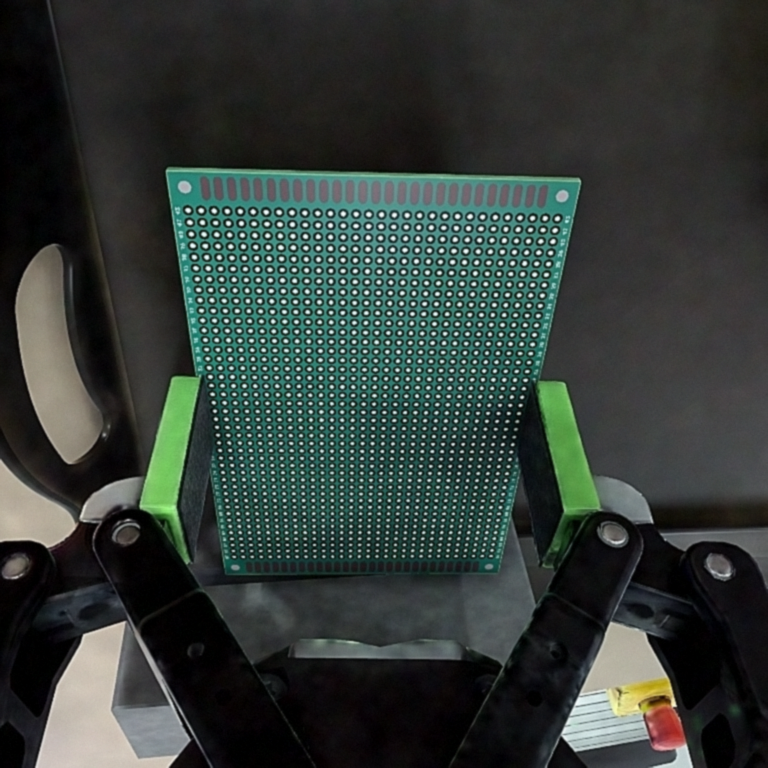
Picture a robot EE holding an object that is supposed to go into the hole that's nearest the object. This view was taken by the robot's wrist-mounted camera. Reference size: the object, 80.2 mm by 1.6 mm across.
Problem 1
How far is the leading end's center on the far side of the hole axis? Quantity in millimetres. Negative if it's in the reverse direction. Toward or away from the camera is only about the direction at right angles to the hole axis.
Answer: -2.1
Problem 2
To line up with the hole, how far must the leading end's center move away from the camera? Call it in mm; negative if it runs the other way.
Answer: 2.1
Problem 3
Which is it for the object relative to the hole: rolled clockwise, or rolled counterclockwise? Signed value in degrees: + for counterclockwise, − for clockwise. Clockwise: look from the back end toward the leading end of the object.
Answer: -4
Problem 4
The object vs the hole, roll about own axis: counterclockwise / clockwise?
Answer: clockwise
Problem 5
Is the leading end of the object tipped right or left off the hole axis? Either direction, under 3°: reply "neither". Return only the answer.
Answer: neither
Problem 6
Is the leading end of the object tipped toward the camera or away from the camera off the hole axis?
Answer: toward
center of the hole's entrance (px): (333, 569)
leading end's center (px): (363, 572)
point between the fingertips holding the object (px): (369, 379)
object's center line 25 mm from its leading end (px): (365, 513)
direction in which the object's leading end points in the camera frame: [-0.04, 0.80, 0.60]
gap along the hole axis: 1.9 mm
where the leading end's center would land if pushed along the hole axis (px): (362, 575)
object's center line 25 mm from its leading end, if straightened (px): (365, 523)
